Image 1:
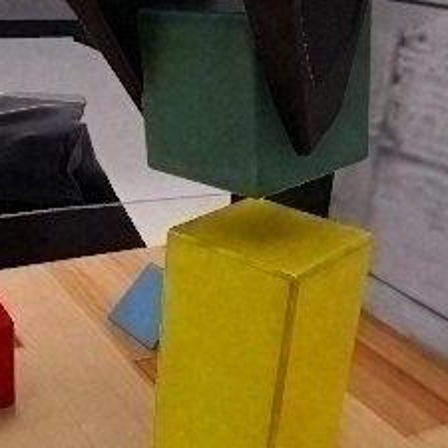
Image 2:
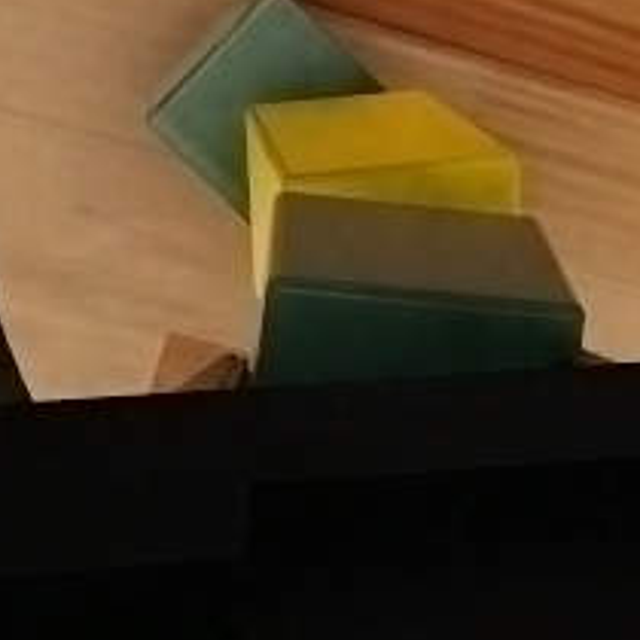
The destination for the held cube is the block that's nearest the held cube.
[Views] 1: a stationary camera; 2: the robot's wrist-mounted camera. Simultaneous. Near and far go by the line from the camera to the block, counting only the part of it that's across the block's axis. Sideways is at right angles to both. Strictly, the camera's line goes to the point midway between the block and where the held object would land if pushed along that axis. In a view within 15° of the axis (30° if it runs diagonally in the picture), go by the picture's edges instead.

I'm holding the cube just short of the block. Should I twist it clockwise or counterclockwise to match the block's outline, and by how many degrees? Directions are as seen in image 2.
Counterclockwise, 10.2 degrees.

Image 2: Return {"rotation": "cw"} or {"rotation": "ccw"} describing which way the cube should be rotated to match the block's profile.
{"rotation": "ccw"}

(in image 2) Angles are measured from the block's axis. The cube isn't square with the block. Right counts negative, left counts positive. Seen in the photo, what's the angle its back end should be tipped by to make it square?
-7.6°

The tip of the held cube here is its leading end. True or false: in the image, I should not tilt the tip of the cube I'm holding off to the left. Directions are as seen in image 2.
False

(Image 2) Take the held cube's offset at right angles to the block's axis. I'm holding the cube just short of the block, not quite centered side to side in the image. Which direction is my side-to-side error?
Leftward.

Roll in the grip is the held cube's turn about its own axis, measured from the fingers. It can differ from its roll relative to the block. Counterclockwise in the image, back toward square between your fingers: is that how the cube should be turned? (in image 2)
Yes

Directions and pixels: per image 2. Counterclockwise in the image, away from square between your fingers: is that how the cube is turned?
No

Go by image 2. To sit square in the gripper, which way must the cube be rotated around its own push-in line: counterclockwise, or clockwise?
It must be rotated counterclockwise, by 9.1 degrees.
